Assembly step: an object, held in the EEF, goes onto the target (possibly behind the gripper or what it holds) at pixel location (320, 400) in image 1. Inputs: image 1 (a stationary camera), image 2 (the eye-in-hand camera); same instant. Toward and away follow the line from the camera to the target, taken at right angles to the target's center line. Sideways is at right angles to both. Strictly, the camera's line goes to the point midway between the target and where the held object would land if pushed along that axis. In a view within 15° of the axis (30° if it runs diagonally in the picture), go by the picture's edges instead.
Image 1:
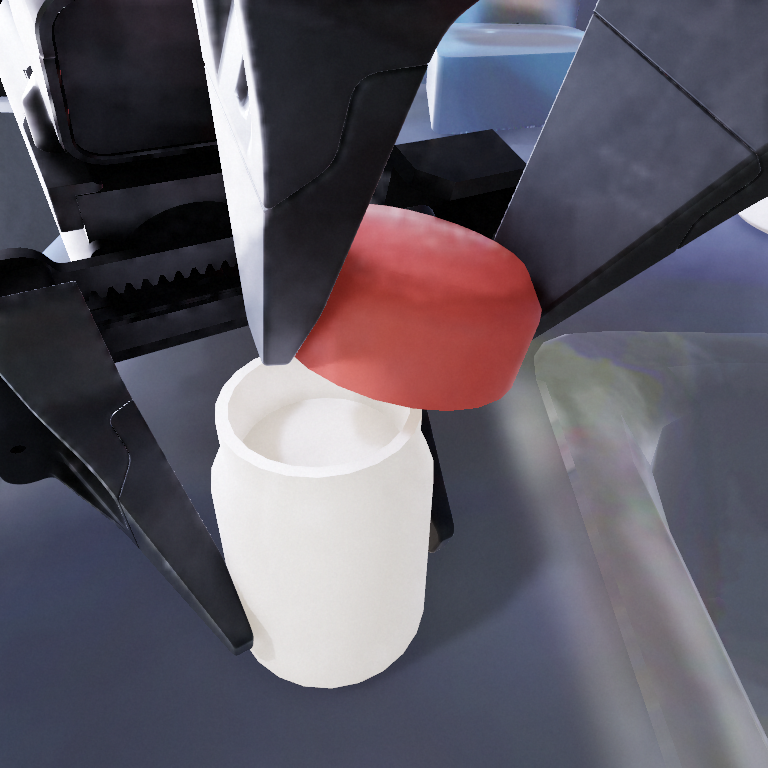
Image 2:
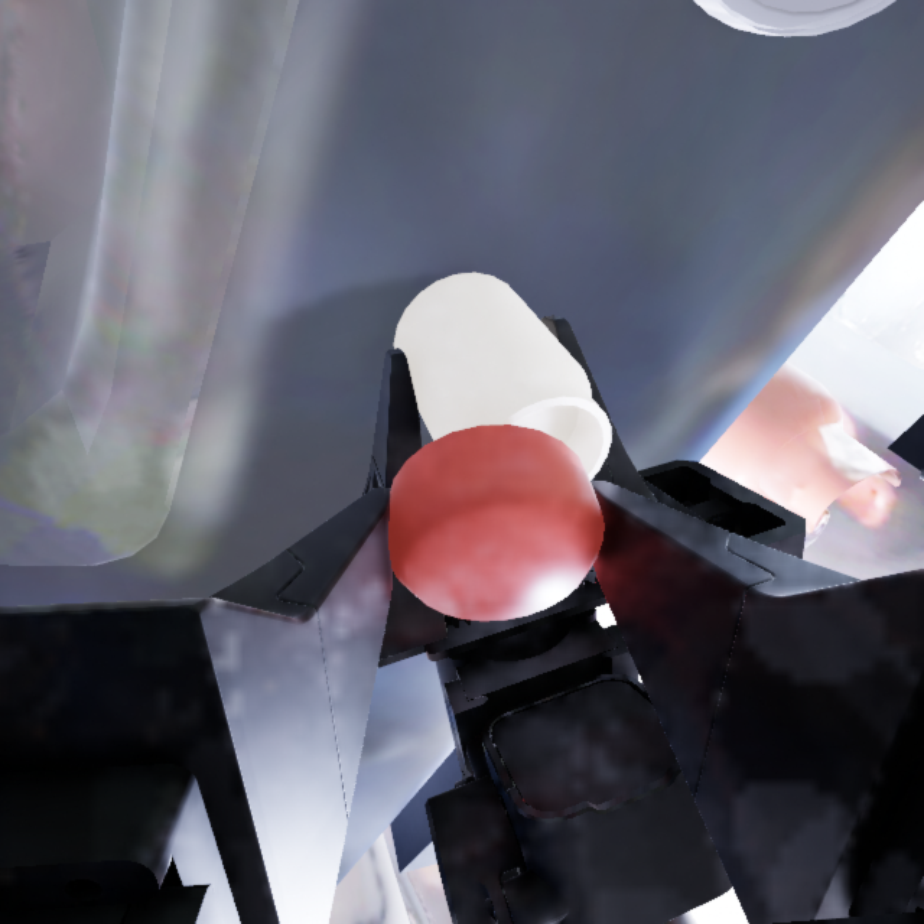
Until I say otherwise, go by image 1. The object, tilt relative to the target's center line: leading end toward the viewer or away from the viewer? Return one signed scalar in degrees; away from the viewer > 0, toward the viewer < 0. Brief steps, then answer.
Leading end at x=396, y=337
10 mm back along its center line: x=411, y=283
If it were straight, that would be at x=398, y=285
The difference has a component of 3.3 px away from the viewer
At about 3.08 px/mm, that's 3.3 / 3.08 = 1.1 mm
Its rear end leans asin(1.1 / 10) = 6° that way, so its leading end points toward the viewer
Final answer: -6
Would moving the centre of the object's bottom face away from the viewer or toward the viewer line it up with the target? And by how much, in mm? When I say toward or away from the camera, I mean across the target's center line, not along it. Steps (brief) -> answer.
Image 1: leading end at x=396, y=337, target at x=320, y=400
Image 2: leading end at x=489, y=504, target at x=542, y=461
Let g be the gap along the axis, d the offset away from image 1's camera, and s the offset to the right in image 1
s ≈ 12.8 mm
In image 1 it looks 9.9 mm out along the axis: 0.77 g + 0.64 d - 0.06 s = 9.9
In image 2 it looks -14.1 mm across the axis (right is positive): -0.83 d - 0.56 s = -14.1
Solving: g = 6.9 mm, d = 8.4 mm
Final answer: toward, 8.4 mm
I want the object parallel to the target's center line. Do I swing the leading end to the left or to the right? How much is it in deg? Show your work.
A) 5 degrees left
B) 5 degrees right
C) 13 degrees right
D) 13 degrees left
Leading end at x=396, y=337
10 mm back along its center line: x=411, y=283
If it were straight, that would be at x=398, y=285
The difference has a component of 13.8 px to the right
At about 6.22 px/mm, that's 13.8 / 6.22 = 2.2 mm
Its rear end leans asin(2.2 / 10) = 13° that way, so its leading end points to the left
Final answer: C
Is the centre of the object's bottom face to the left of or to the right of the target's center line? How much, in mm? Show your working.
Leading end at x=396, y=337, target at x=320, y=400
Gap along the axis ≈ 6.9 mm
Pushed straight on, it lands at x=394, y=369
Its miss has a component of 75.0 px to the right
Scale that way ≈ 5.84 px/mm
Offset = 75.0 / 5.84 = 12.8 mm
Final answer: right, 12.8 mm
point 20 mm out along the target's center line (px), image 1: x=313, y=294
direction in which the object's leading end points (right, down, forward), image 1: [-0.24, 0.83, 0.51]
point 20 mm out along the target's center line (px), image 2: x=586, y=526
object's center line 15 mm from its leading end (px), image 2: x=498, y=561
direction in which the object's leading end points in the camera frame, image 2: [-0.07, -0.66, 0.75]
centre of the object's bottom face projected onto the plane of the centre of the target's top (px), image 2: x=478, y=482
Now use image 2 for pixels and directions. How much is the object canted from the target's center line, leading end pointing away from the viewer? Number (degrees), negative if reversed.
+6
